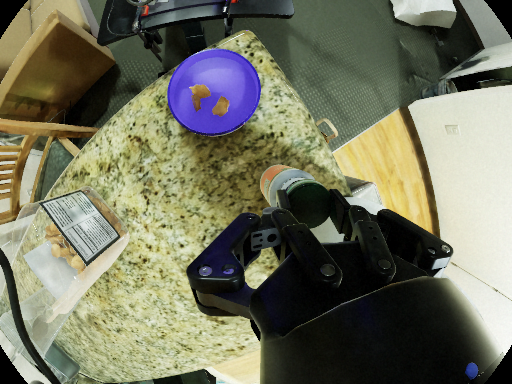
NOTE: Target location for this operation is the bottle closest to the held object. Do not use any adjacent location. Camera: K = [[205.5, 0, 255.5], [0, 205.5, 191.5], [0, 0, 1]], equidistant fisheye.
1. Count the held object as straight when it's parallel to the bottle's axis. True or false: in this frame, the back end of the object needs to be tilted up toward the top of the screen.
True
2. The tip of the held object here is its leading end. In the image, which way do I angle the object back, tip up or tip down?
Tip down
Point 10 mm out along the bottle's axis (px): (306,203)
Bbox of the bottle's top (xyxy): [281, 179, 322, 221]
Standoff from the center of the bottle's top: 4.5 mm
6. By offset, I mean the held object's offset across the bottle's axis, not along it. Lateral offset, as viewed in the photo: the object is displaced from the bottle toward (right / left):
Right
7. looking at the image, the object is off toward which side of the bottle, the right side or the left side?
the right side
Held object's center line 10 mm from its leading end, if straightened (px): (310,204)
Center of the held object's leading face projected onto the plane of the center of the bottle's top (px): (304,200)
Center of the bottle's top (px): (302,201)
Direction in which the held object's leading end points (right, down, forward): [0.04, -0.31, 0.95]
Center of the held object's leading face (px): (306,201)
